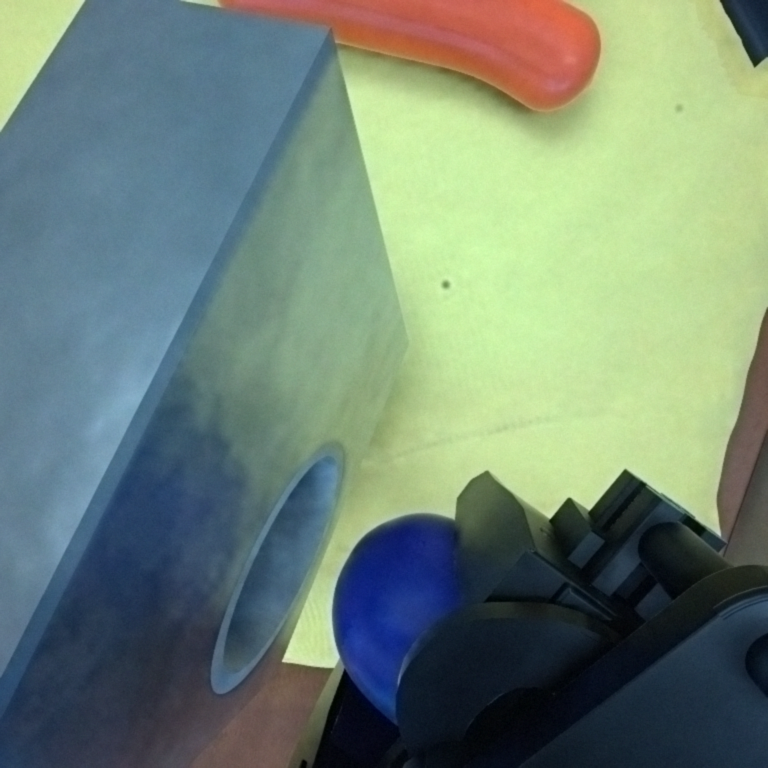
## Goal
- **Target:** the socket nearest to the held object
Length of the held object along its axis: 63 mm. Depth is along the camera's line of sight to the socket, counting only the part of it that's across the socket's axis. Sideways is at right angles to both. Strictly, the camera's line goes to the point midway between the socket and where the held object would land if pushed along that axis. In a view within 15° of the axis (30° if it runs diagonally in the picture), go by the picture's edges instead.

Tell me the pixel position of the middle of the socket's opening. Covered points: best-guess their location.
x=290, y=557

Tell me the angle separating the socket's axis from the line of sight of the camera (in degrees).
75

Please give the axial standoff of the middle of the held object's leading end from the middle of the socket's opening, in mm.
9

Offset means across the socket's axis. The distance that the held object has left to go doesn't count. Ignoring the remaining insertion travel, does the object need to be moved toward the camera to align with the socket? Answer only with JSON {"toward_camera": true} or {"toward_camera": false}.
{"toward_camera": true}

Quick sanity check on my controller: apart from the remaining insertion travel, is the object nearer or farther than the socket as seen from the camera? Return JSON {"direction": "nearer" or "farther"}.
{"direction": "farther"}

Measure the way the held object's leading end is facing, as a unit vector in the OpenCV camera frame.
[-0.77, -0.64, -0.04]

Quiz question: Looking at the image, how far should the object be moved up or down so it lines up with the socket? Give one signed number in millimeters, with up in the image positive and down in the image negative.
-6 mm

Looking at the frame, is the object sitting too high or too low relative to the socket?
Too high

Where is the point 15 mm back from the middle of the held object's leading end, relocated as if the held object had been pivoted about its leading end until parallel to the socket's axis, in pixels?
x=421, y=583

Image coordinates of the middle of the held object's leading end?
x=353, y=552

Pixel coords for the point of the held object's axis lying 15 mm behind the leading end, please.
x=408, y=596

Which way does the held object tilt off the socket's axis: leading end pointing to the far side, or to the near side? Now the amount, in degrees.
21° to the near side

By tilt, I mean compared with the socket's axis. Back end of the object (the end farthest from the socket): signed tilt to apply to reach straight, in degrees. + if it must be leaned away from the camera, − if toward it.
-21°

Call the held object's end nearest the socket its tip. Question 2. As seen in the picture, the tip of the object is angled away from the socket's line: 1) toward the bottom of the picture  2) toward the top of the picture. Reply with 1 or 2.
2

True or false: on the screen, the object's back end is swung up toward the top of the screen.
False

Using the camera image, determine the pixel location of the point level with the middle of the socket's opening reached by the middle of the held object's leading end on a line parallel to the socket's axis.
x=313, y=534
